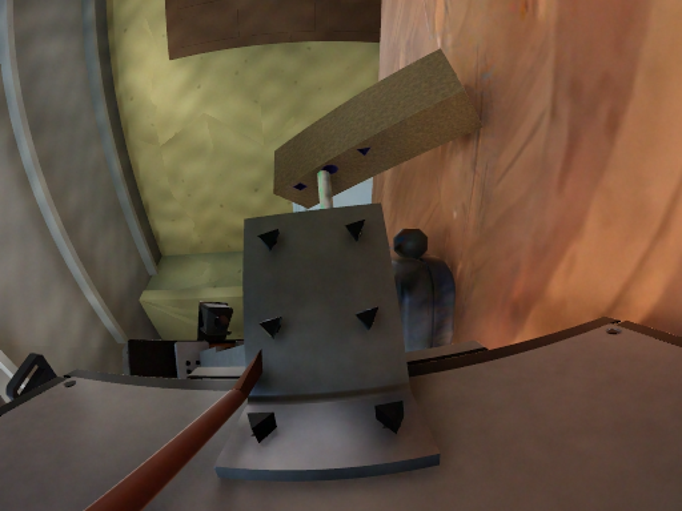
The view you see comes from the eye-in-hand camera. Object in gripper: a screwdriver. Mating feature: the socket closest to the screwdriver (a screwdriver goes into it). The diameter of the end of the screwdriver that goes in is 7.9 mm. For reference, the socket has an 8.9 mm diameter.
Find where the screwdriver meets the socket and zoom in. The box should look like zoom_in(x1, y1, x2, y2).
zoom_in(260, 100, 400, 240)
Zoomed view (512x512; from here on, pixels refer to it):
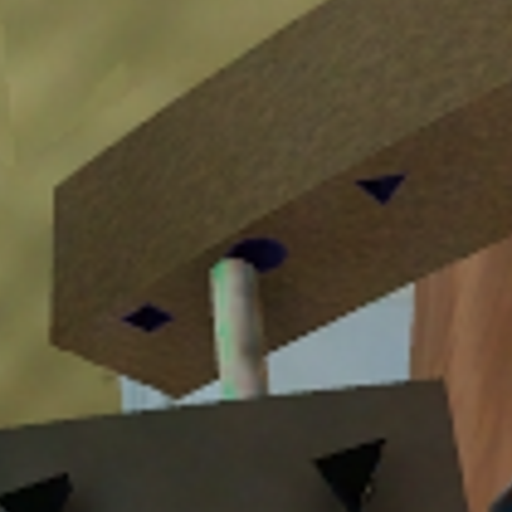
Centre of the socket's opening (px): (256, 256)
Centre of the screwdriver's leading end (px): (233, 272)
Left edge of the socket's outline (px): (230, 258)
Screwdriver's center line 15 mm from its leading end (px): (239, 345)
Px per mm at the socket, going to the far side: 3.4
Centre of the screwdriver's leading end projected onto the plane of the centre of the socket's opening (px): (232, 263)
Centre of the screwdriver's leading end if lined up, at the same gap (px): (257, 264)
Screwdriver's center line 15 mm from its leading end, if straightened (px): (239, 347)

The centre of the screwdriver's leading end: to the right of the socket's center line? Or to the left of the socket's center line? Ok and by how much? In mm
Left, 4.1 mm

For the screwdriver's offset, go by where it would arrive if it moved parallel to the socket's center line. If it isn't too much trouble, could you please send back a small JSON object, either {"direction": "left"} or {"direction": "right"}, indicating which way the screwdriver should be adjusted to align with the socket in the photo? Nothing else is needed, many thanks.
{"direction": "right"}

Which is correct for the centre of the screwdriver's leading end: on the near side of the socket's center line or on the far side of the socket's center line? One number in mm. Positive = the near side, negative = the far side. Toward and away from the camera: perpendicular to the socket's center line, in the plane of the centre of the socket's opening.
-1.6

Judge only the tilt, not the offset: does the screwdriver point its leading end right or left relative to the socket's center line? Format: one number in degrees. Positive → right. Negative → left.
0
